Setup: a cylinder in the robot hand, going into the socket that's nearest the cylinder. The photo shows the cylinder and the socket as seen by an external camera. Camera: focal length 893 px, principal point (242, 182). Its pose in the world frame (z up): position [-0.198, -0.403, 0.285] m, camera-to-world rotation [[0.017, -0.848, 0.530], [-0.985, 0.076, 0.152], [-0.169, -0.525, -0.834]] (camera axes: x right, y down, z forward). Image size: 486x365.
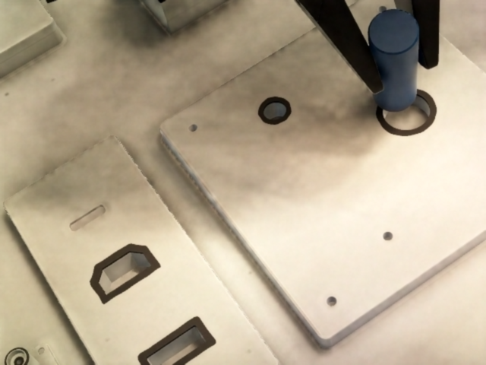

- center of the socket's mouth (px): (406, 110)
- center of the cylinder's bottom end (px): (394, 92)
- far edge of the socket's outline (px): (405, 92)
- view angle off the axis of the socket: 36°
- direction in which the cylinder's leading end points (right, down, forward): [0.17, 0.30, 0.94]
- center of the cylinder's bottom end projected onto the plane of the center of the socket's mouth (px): (394, 99)
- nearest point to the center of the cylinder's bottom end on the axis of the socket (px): (406, 103)
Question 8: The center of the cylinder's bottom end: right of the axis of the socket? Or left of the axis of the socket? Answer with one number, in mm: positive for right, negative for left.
-4
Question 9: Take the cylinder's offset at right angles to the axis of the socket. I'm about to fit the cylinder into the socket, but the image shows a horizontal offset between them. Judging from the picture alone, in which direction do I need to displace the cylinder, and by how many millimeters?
Right, 4 mm.
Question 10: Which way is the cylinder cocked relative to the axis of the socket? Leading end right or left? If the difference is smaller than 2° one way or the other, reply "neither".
neither
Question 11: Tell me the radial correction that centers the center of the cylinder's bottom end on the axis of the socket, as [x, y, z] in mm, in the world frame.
[-5.7, -3.8, 0.0]
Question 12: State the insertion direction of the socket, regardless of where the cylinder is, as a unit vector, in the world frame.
[0.00, 0.00, -1.00]
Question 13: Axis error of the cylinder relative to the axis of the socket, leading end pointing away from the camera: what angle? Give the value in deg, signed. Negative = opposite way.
14
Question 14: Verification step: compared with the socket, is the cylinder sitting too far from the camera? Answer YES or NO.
YES
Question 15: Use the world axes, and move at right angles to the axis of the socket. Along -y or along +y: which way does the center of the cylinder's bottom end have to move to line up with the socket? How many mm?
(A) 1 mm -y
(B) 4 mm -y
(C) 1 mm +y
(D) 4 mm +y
B
